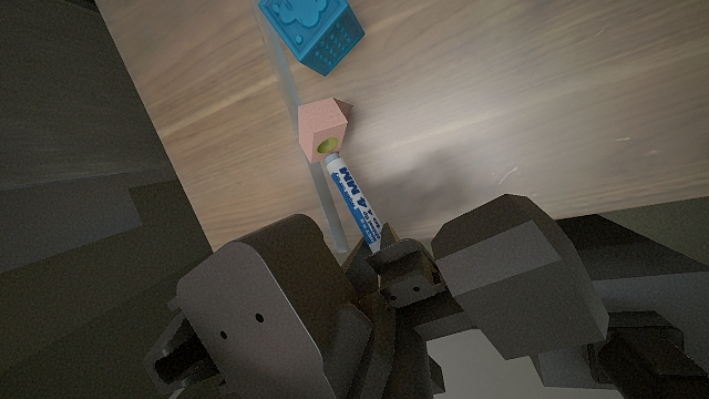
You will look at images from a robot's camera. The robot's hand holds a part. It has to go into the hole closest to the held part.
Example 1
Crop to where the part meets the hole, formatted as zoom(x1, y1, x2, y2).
zoom(290, 90, 410, 210)
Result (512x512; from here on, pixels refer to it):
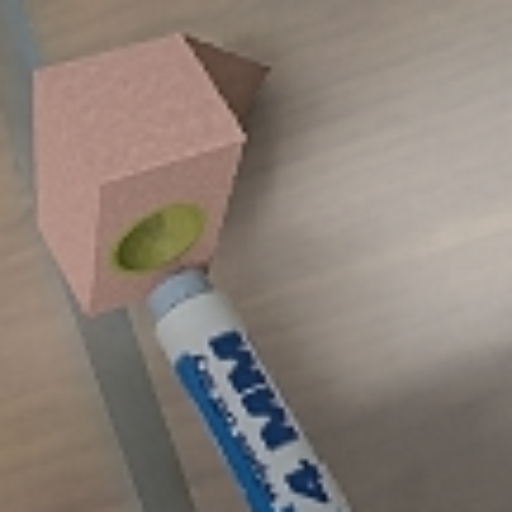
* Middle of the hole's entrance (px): [158, 240]
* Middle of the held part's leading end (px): [168, 274]
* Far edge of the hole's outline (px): [169, 259]
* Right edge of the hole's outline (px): [199, 216]
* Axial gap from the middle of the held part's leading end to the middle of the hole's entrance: 1.5 mm
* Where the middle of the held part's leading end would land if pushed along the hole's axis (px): [164, 268]
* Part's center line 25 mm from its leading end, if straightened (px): [226, 374]
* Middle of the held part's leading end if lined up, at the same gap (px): [162, 246]

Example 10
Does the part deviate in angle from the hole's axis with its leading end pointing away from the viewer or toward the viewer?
Toward

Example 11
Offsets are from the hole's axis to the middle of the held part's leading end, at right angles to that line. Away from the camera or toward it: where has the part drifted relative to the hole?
Away from it
